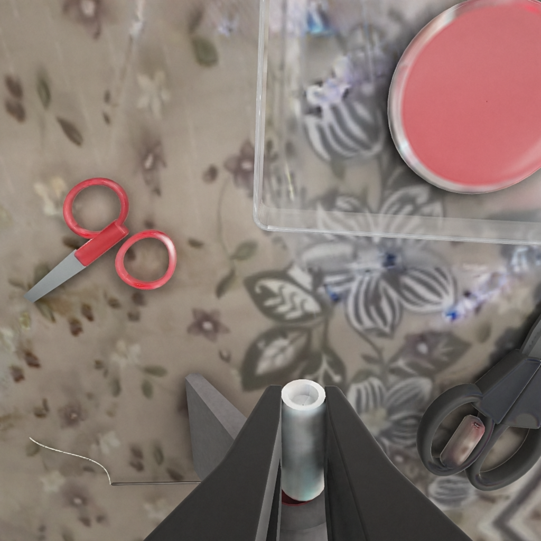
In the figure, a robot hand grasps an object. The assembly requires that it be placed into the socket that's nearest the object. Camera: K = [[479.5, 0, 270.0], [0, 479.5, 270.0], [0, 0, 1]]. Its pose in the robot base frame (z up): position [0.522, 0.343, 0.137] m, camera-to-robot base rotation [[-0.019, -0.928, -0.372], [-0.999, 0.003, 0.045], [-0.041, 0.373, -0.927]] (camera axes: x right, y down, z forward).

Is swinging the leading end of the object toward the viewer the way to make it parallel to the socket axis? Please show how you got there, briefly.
If it were straight, the object would be seen about 44° from end-on
It's seen about 37° from end-on
Its rear end leans 44 - 37 = 7° toward the viewer, so its leading end points away from the viewer
Answer: yes

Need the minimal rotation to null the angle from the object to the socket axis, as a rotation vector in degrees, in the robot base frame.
[0, 7, 0]

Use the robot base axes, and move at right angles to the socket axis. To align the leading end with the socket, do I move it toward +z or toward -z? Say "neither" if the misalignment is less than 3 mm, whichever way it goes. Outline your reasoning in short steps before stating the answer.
Move to the right ≈ -2.2 mm, along [0.00, -1.00, 0.01]
Move away from the viewer ≈ 2.0 mm, along [0.00, -0.01, -1.00]
z: -2.2 × 0.01 + 2.0 × -1.0 = -2.0 mm
Answer: neither

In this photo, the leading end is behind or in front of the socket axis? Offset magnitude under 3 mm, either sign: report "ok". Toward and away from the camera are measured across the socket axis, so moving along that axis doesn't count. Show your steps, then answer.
Leading end at (302, 483), socket at (293, 484)
Gap along the axis ≈ 2.4 mm
Pushed straight in, it lands at (302, 491)
Its miss has a component of 6.7 px toward the viewer
Scale that way ≈ 3.29 px/mm
Offset = 6.7 / 3.29 = 2.0 mm
Answer: ok

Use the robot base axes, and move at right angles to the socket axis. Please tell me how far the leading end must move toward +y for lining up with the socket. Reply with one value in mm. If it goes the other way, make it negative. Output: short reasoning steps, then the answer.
Move to the right ≈ -2.2 mm, along [0.00, -1.00, 0.01]
Move away from the viewer ≈ 2.0 mm, along [0.00, -0.01, -1.00]
y: -2.2 × -1.0 + 2.0 × -0.01 = 2.2 mm
Answer: 2.2

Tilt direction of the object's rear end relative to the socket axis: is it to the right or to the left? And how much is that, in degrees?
0°

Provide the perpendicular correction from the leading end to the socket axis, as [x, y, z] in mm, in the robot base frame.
[0.0, 2.1, -2.1]
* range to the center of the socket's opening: 12.8 cm
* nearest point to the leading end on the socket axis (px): (293, 477)
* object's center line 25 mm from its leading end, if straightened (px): (302, 396)
